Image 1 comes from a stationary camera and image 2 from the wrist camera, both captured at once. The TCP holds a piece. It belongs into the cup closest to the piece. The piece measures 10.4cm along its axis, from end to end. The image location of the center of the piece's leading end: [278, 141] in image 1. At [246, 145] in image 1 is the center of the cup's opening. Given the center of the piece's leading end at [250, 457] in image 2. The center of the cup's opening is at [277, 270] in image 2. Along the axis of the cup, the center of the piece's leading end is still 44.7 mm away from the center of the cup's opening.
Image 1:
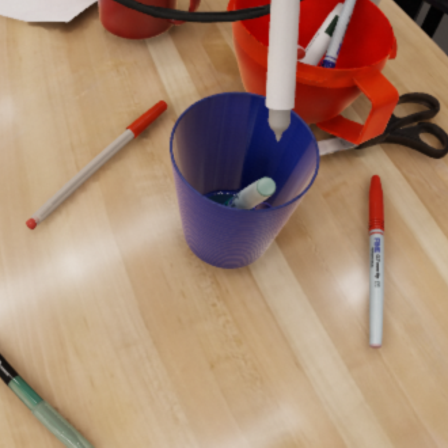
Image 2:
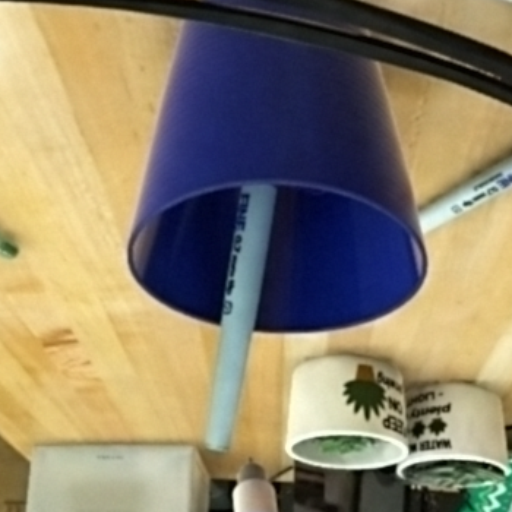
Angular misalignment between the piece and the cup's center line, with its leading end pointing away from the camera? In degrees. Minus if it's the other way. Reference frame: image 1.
-30
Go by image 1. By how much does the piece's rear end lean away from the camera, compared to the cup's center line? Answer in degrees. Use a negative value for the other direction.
+30
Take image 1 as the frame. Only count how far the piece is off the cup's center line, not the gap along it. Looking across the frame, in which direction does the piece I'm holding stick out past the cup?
To the right.
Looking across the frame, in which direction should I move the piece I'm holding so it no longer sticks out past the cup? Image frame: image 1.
To the left.
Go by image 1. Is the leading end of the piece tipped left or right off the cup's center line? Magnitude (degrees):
right, 13°
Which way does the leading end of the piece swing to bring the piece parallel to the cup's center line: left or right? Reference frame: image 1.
left
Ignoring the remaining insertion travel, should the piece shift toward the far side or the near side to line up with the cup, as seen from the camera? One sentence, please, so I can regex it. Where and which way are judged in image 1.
It should shift toward the far side.
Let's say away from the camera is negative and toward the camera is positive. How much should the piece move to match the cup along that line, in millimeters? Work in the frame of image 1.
-30 mm
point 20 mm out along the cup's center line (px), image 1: [251, 121]
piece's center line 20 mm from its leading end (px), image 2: [255, 506]
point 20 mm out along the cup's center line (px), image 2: [276, 334]
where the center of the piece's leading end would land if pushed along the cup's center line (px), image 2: [254, 321]
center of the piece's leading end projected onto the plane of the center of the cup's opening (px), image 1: [260, 198]
